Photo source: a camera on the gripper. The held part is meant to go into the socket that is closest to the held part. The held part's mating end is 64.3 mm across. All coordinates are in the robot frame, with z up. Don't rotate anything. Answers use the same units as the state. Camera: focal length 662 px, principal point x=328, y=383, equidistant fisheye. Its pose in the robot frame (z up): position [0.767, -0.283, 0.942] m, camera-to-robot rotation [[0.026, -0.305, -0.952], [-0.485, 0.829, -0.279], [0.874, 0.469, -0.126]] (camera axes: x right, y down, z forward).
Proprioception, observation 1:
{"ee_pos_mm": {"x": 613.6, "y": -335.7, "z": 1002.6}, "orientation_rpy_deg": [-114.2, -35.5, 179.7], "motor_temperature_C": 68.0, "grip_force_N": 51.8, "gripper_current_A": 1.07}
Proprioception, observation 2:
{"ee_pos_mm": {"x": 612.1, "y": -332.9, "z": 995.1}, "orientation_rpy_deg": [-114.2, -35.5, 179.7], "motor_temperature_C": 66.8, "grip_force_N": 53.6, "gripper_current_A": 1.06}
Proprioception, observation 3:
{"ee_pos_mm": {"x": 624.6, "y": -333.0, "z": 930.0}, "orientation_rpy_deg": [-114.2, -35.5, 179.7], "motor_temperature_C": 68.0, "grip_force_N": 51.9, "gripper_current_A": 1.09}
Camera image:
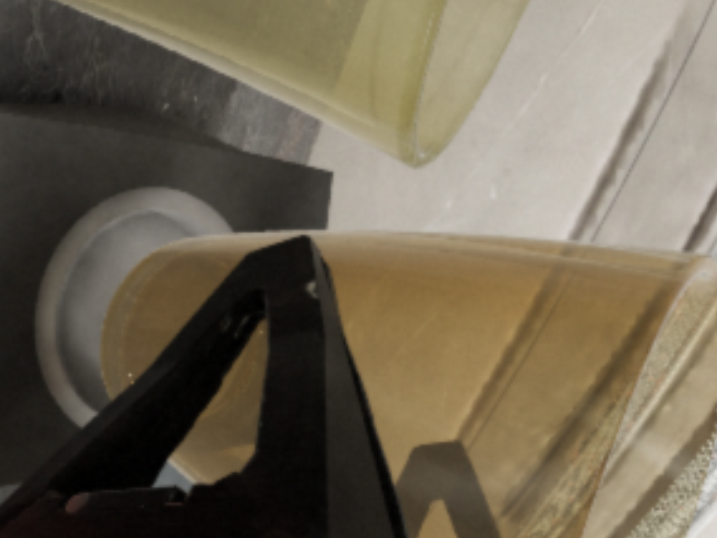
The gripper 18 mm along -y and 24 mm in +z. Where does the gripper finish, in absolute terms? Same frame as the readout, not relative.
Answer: {"x": 624.6, "y": -351.0, "z": 954.0}
